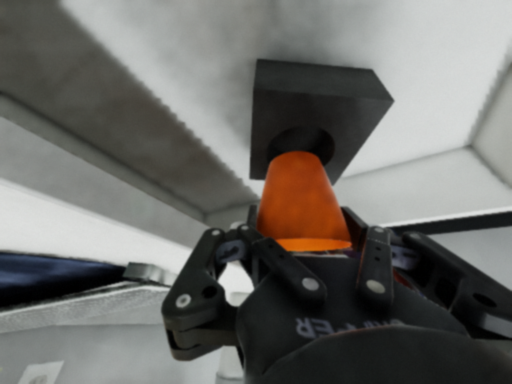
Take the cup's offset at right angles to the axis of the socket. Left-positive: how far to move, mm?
-6.5 mm
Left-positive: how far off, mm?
6.5 mm
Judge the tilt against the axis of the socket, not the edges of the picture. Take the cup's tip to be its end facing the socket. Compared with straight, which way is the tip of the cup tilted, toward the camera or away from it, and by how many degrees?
Toward the camera, 10°
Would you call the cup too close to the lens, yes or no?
Yes
